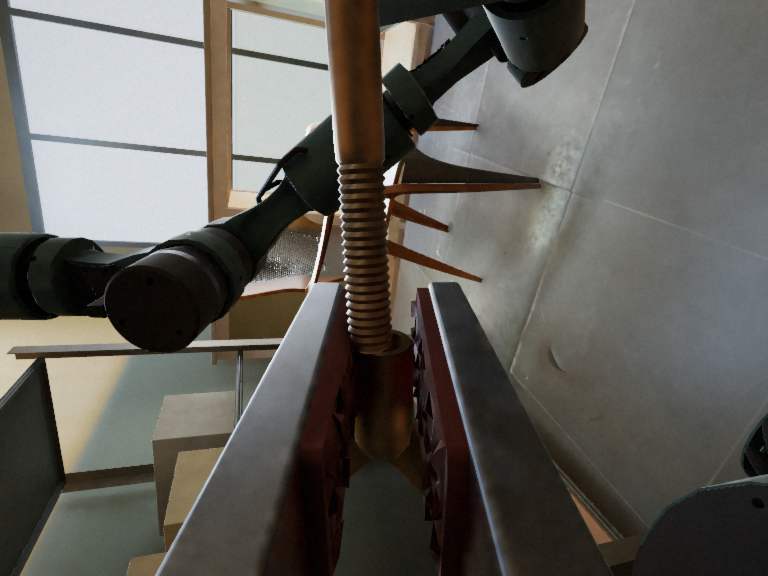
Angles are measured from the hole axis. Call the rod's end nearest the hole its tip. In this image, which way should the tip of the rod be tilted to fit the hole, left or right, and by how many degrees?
Left, 2 degrees
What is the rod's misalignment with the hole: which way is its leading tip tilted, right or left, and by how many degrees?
Right, 2 degrees
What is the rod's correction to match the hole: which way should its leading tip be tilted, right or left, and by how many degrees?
Left, 2 degrees
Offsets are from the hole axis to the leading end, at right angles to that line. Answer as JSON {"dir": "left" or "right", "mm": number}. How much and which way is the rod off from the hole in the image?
{"dir": "left", "mm": 1.7}
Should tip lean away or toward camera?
away
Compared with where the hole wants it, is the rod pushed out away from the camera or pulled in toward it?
Pulled in
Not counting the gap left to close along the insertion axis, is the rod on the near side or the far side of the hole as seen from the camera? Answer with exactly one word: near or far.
near
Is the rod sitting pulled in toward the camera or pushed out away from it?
Pulled in toward the camera, 4.4 mm.
